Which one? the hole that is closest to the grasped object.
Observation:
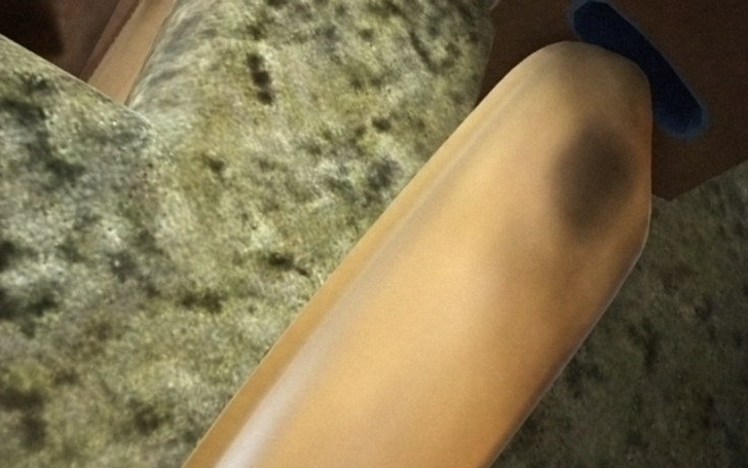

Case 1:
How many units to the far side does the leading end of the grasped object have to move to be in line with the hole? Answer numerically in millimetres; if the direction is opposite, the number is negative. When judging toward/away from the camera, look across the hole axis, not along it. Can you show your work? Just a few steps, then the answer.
Leading end at (621, 80), hole at (638, 68)
Gap along the axis ≈ 9.3 mm
Pushed straight in, it lands at (636, 55)
Its miss has a component of 10.5 px to the near side
Scale that way ≈ 4.7 px/mm
Offset = 10.5 / 4.7 = 2.2 mm
Answer: 2.2
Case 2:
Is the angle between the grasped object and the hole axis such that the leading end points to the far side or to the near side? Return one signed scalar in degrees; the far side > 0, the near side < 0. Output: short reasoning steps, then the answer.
If it were straight, the grasped object would be seen about 34° from end-on
It's seen about 33° from end-on
Its tail end leans 34 - 33 = 1° to the near side, so its leading end points to the far side
Answer: 1
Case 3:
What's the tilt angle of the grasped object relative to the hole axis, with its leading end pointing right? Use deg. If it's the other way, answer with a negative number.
3
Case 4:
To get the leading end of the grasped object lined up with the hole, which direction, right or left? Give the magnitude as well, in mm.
1.6 mm right
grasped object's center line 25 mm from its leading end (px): (568, 151)
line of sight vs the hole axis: 33°
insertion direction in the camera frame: [0.47, -0.62, 0.63]
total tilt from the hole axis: 3°
